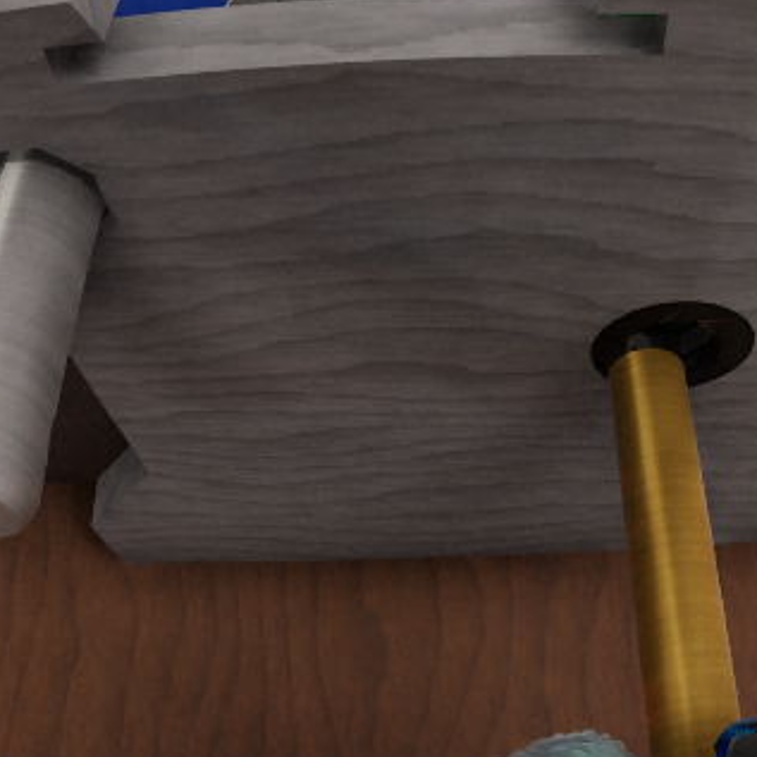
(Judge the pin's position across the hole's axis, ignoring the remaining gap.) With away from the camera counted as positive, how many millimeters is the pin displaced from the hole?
-1.9 mm

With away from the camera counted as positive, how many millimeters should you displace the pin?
1.9 mm

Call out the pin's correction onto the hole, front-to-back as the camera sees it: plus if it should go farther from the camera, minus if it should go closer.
+1.9 mm

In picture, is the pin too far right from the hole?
No

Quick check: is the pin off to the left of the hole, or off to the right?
It's off to the left.

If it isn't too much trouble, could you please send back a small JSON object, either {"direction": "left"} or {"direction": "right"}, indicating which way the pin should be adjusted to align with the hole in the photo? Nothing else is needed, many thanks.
{"direction": "right"}

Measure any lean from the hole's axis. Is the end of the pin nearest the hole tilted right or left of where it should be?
left

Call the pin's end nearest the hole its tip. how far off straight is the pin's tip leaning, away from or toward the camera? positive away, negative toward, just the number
+8.0°

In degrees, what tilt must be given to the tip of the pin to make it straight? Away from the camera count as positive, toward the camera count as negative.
-8.0°
